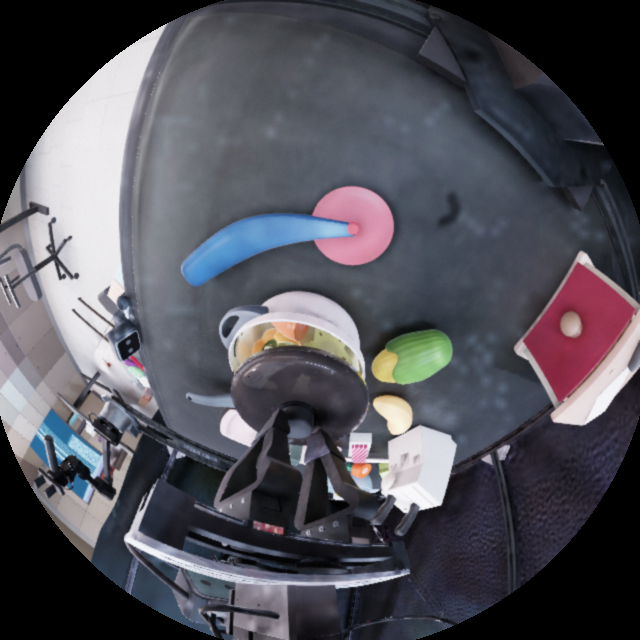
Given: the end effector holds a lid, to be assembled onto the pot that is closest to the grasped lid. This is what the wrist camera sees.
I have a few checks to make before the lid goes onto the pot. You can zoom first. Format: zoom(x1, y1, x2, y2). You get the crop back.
zoom(210, 230, 510, 530)
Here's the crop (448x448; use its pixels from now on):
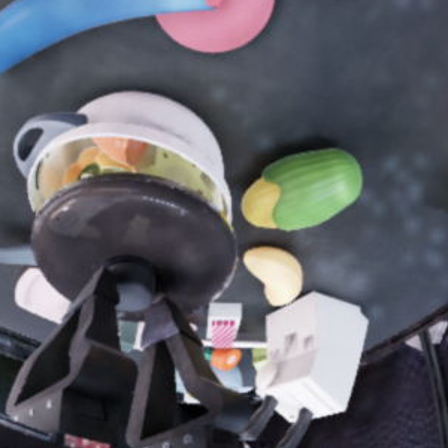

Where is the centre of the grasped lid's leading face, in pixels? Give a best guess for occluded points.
[133, 256]

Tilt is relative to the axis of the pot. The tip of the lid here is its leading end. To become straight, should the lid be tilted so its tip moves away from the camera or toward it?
It should be tilted so its tip moves toward the camera.

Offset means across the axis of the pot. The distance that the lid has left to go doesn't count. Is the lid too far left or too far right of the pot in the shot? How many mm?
Right, 9.1 mm

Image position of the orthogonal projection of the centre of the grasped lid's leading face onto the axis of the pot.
[119, 239]

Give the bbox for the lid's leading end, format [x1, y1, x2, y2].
[33, 170, 236, 312]

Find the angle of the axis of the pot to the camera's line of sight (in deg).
52 degrees

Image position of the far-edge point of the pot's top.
[114, 269]

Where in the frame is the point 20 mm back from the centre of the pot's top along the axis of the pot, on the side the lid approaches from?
[117, 247]

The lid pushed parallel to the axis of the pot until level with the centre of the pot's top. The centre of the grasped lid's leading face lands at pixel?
[137, 235]

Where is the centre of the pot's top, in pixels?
[125, 218]

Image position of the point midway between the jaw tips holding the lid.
[131, 285]

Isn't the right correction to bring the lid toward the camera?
Yes

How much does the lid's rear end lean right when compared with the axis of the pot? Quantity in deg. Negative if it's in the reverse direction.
3

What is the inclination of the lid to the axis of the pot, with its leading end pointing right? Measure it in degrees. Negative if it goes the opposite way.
-3

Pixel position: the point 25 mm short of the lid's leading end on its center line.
[128, 291]

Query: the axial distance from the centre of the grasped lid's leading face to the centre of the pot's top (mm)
14.7 mm

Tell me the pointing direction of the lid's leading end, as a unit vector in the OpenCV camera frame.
[0.03, -0.45, 0.89]

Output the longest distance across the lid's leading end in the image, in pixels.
204 px

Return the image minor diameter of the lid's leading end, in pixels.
140 px
